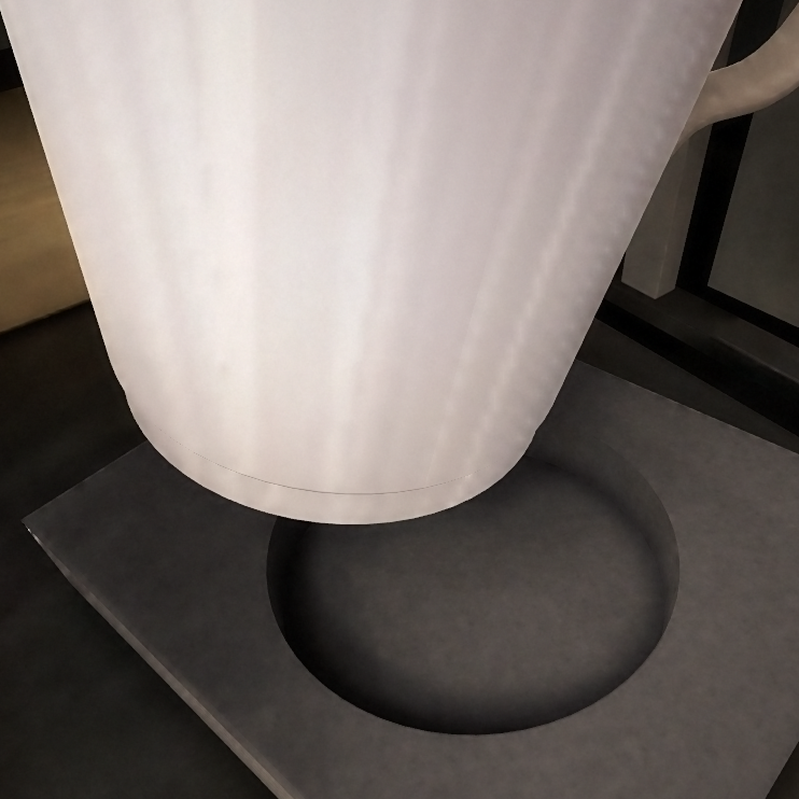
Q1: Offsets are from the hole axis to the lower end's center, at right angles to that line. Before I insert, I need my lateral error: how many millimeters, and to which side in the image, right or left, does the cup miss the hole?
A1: 17 mm, left
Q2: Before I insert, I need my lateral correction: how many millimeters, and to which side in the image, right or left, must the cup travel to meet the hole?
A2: 17 mm, right
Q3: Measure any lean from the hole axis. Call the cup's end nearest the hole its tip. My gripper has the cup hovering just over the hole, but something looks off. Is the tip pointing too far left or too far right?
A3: Too far left.
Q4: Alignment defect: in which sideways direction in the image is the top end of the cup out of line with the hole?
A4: Right
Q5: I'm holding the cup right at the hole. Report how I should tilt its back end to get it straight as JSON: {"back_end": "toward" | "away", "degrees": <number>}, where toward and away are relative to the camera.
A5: {"back_end": "away", "degrees": 3}
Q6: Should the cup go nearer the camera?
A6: Yes
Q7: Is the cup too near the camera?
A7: No
